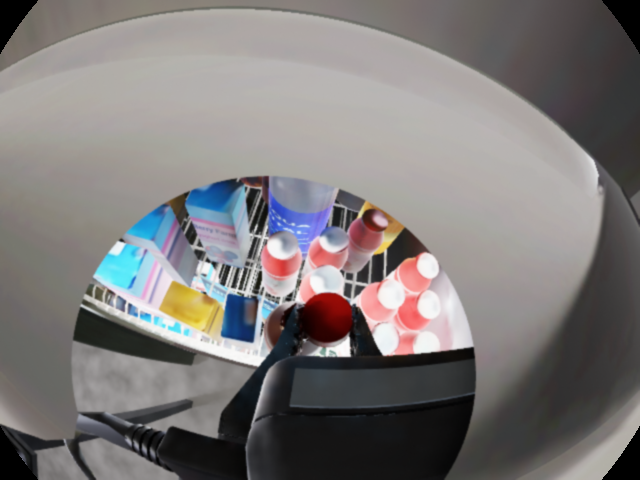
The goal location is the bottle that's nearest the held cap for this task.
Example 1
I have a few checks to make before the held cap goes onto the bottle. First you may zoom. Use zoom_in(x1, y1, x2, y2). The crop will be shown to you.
zoom_in(250, 270, 380, 400)
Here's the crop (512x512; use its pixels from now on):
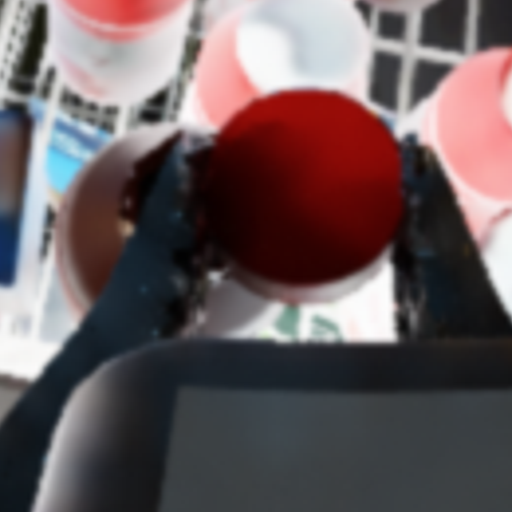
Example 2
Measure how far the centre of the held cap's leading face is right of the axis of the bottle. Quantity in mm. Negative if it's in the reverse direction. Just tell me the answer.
14.4
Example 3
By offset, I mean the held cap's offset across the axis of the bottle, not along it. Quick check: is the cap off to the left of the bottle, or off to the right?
It's off to the right.
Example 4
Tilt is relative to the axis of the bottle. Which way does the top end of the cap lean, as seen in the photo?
Left
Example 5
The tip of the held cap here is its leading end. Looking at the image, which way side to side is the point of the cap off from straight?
Right
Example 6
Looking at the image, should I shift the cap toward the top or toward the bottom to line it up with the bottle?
Shift it toward the top of the image.
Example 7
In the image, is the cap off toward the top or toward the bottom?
Bottom
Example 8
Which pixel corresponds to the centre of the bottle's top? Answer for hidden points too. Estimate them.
(199, 198)
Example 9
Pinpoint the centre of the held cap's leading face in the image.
(303, 206)
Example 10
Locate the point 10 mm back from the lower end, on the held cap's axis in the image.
(304, 192)
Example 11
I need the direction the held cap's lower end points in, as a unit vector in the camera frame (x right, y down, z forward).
[0.01, 0.50, 0.87]
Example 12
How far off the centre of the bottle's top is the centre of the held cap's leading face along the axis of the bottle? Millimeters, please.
Unclear when looking along the axis: roughly 7 to 24 mm. A side view would settle it.
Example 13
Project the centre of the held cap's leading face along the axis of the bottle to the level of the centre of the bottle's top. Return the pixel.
(287, 221)
